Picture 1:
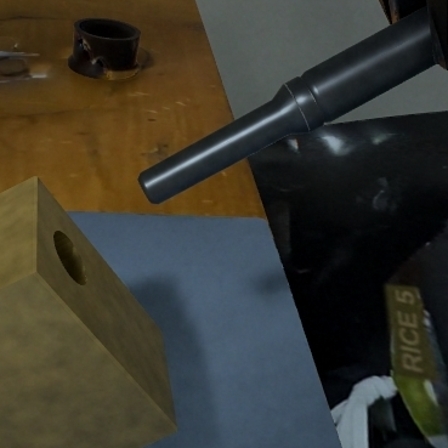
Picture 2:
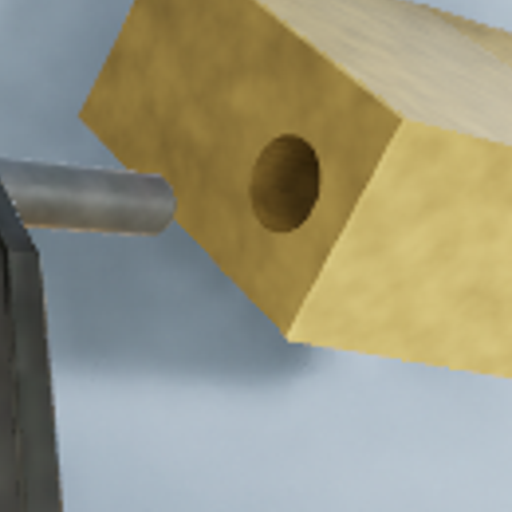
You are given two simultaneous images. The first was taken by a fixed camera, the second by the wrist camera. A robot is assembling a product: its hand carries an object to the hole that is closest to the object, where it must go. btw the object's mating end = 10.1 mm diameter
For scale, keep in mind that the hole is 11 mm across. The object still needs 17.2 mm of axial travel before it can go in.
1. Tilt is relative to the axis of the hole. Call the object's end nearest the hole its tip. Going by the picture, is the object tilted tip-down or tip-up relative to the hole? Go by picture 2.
tip-up
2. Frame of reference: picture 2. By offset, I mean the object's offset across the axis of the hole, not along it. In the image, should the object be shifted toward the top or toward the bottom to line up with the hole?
Toward the top
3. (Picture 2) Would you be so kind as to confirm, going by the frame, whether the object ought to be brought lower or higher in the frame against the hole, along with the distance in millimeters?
Higher, 5 mm
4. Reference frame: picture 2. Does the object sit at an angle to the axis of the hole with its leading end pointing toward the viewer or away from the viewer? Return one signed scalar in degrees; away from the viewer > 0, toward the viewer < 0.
-4
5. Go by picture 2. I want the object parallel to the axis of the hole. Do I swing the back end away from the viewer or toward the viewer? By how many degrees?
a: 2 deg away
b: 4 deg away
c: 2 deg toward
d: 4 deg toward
d
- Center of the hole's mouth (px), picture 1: [70, 257]
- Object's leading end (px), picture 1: [144, 191]
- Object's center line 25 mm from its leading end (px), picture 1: [266, 124]
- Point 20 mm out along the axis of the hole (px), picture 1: [169, 209]
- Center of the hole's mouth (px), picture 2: [284, 183]
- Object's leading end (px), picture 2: [161, 205]
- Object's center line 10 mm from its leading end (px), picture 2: [81, 198]
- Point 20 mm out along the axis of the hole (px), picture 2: [144, 152]
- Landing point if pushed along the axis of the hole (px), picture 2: [282, 230]
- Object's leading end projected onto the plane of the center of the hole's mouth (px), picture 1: [61, 232]
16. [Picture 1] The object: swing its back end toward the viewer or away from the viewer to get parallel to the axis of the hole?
Toward
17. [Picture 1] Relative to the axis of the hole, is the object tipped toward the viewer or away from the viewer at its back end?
Away
